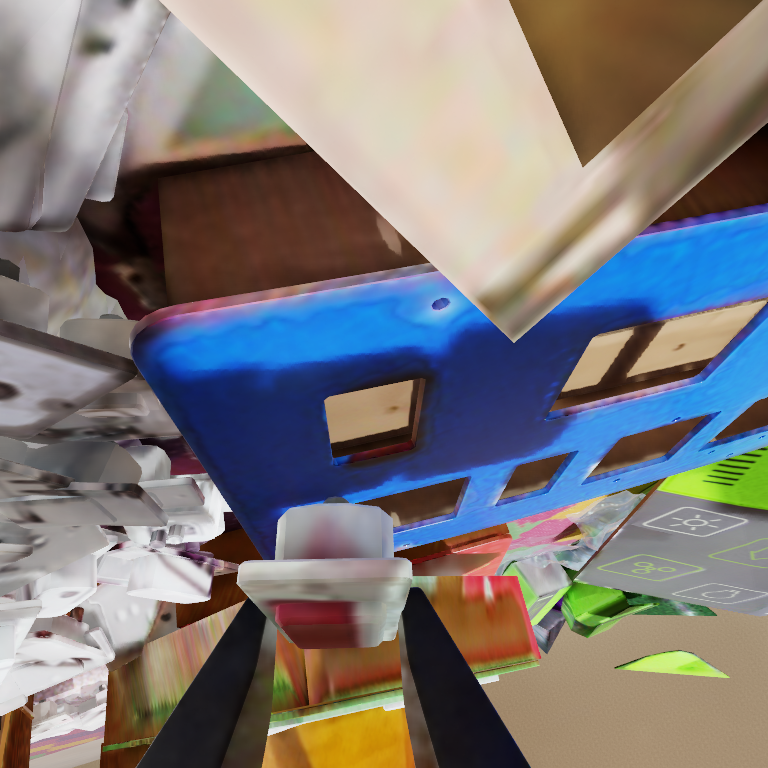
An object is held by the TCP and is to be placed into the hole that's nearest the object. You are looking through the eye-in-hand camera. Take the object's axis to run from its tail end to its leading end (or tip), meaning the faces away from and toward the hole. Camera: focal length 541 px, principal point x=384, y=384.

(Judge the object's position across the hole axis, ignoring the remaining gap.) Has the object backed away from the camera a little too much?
No
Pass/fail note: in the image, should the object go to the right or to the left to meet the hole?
To the right
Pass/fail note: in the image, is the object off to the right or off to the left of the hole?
Off to the left
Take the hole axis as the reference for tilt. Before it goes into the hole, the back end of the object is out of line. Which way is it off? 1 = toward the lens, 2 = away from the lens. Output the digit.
1
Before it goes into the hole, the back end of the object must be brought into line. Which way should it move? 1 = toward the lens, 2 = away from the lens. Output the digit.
2
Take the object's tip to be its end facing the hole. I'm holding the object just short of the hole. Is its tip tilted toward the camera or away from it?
Away from the camera.
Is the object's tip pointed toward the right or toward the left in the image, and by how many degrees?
Toward the right, 13°
